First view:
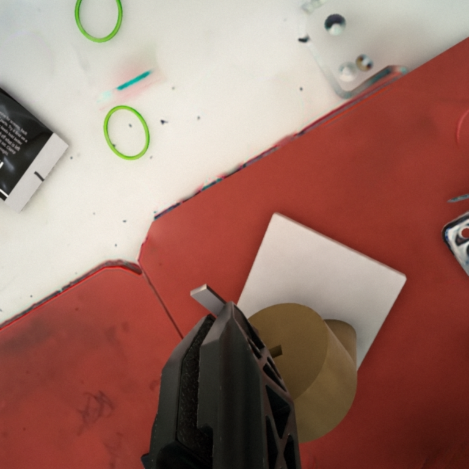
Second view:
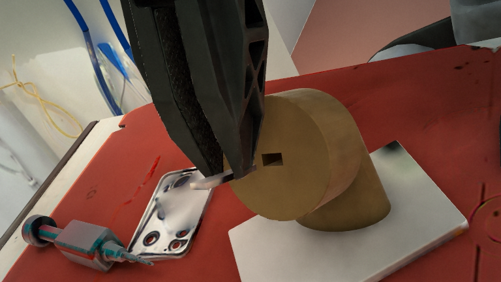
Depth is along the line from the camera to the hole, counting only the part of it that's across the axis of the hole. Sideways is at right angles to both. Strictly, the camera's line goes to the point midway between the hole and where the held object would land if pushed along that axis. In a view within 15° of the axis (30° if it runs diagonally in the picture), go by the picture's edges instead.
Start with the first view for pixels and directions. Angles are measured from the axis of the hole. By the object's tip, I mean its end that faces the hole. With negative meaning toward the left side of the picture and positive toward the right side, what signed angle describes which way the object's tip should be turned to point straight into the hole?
-4.5°
